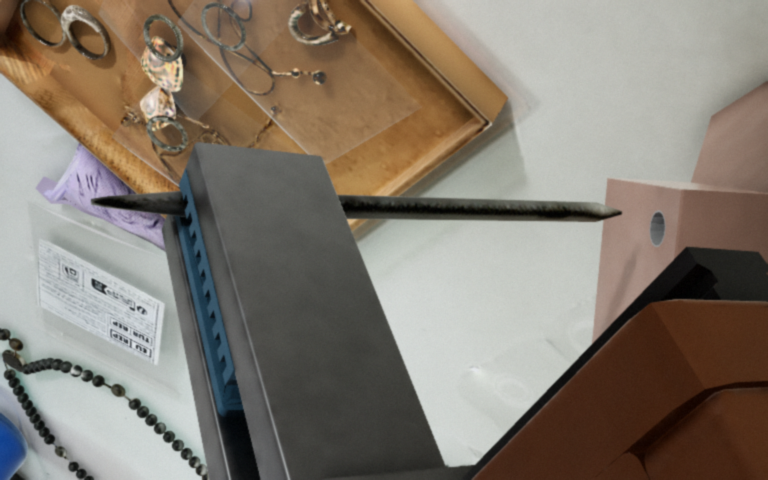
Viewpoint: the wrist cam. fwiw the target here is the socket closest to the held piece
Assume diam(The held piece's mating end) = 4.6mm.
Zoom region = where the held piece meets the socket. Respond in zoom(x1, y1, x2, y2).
zoom(520, 110, 750, 340)
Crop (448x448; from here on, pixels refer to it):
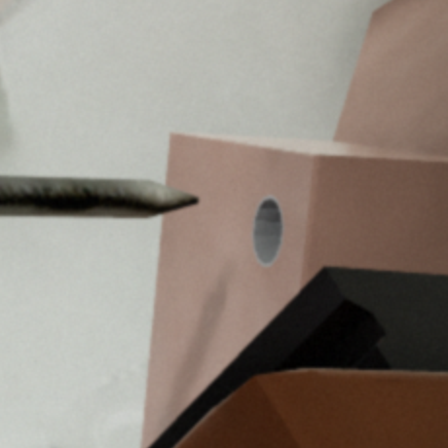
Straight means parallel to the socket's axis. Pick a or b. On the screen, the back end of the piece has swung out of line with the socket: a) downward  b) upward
a
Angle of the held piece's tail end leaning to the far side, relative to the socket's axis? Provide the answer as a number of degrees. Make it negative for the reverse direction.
-26
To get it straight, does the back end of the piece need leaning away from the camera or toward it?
Away from the camera
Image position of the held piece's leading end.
(196,200)
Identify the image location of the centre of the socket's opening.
(267,231)
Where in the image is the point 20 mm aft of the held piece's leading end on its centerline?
(75,197)
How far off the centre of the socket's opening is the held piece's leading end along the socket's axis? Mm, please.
9 mm
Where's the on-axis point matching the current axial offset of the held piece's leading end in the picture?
(194,227)
